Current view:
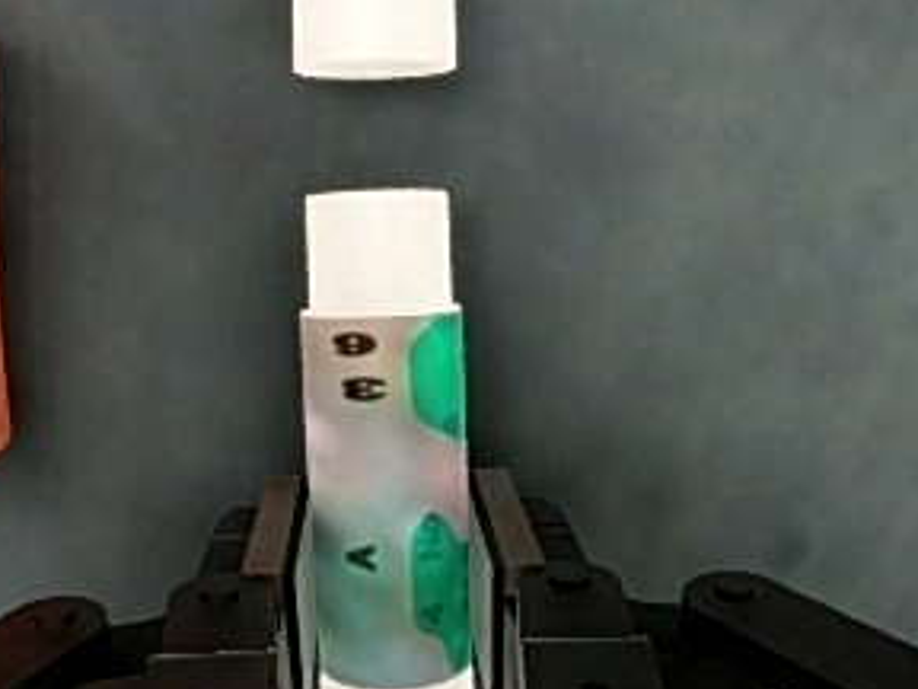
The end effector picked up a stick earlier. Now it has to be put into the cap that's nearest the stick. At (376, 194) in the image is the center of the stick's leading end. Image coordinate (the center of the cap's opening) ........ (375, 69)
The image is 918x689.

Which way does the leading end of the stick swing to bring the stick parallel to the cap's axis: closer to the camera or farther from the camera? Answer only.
Closer
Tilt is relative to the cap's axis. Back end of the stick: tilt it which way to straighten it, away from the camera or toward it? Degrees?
Away from the camera, 4°
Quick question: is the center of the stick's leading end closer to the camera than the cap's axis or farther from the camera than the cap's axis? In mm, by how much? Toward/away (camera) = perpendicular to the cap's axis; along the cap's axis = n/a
Unclear from this view: probably between 5.0 mm closer and 12.0 mm farther. A closer look or another angle would help.
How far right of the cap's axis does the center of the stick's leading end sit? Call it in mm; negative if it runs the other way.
-0.2
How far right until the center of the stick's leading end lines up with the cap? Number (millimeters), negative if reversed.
0.2
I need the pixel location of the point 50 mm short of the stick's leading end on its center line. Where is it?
(390, 536)
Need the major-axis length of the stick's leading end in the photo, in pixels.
141 px
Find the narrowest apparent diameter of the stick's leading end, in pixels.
9 px
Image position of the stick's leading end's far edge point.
(376, 198)
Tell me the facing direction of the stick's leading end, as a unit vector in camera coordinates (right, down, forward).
[-0.04, -1.00, -0.04]
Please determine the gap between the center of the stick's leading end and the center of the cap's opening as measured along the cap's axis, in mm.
18.3 mm
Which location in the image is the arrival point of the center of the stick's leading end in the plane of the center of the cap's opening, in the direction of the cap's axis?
(373, 67)
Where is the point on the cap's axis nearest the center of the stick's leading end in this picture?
(377, 194)
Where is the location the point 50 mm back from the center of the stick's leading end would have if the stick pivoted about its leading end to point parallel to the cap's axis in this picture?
(385, 530)
